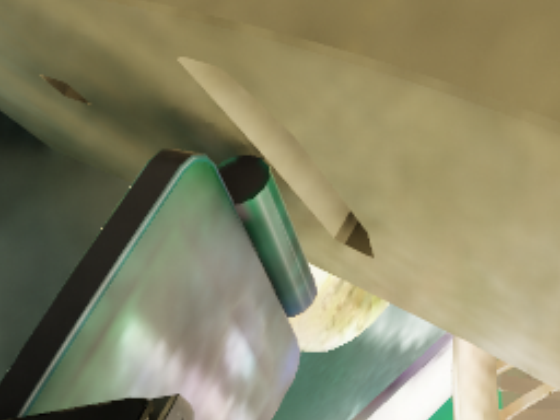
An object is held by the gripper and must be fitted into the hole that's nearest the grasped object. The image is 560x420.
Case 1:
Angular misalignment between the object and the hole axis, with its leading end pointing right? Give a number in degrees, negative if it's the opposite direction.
0
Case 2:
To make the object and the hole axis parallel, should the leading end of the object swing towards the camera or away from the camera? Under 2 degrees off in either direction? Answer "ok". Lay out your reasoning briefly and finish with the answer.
If it were straight, the object would be seen about 79° from end-on
It's seen about 61° from end-on
Its back end leans 79 - 61 = 18° towards the camera, so its leading end points away from the camera
Answer: towards
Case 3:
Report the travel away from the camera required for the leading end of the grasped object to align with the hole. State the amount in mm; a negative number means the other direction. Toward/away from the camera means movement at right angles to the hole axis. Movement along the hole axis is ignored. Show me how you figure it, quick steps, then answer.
Leading end at x=279, y=218, hole at x=301, y=175
Gap along the axis ≈ 3.8 mm
Pushed straight in, it lands at x=293, y=195
Its miss has a component of 21.6 px away from the camera
Scale that way ≈ 1.7 px/mm
Offset = 21.6 / 1.7 = 12.7 mm
Answer: -12.7
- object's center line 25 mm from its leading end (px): x=194, y=362
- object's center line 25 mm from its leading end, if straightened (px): x=189, y=369
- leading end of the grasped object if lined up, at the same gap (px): x=286, y=200
